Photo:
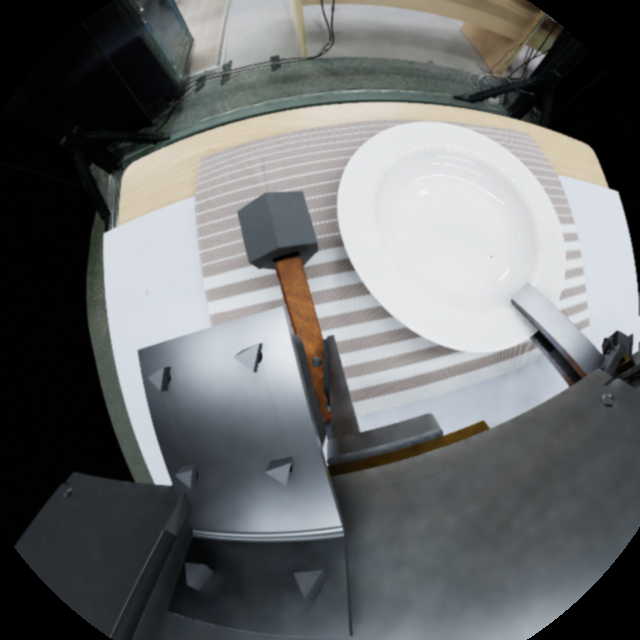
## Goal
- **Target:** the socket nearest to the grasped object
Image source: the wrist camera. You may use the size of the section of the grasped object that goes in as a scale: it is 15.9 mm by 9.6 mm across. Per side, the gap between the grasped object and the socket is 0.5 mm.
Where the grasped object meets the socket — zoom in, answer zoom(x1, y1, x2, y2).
zoom(220, 230, 350, 360)
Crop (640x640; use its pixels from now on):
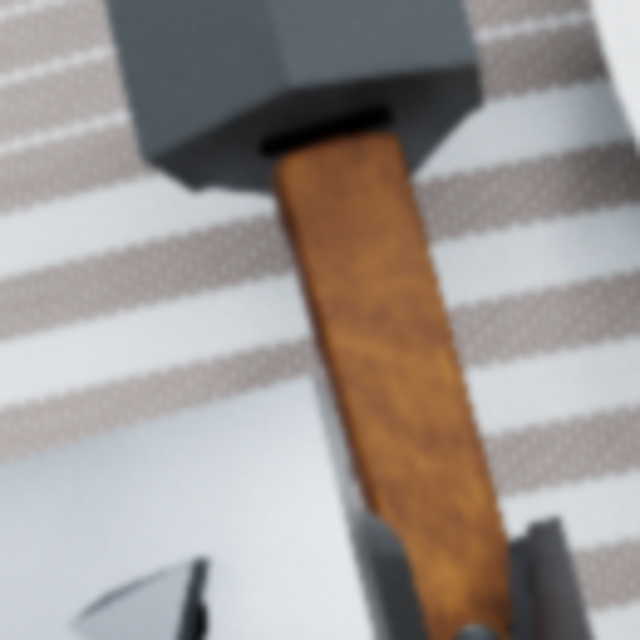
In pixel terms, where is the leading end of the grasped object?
(329, 148)
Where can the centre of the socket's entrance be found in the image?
(324, 132)
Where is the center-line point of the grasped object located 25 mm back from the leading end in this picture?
(385, 349)
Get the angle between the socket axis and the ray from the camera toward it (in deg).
77°
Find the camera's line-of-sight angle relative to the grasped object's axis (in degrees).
76°
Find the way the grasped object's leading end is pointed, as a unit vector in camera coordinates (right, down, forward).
[-0.28, -0.96, -0.01]
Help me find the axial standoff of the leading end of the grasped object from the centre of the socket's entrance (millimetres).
3 mm
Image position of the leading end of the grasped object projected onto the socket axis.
(329, 152)
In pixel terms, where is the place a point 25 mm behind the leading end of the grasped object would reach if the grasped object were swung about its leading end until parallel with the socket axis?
(383, 350)
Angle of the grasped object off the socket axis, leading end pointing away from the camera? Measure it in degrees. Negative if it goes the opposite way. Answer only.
1
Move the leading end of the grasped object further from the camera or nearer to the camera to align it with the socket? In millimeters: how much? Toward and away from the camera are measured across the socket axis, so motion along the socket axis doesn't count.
Unclear from this view: probably between 4 mm nearer and 7 mm further. A closer look or another angle would help.
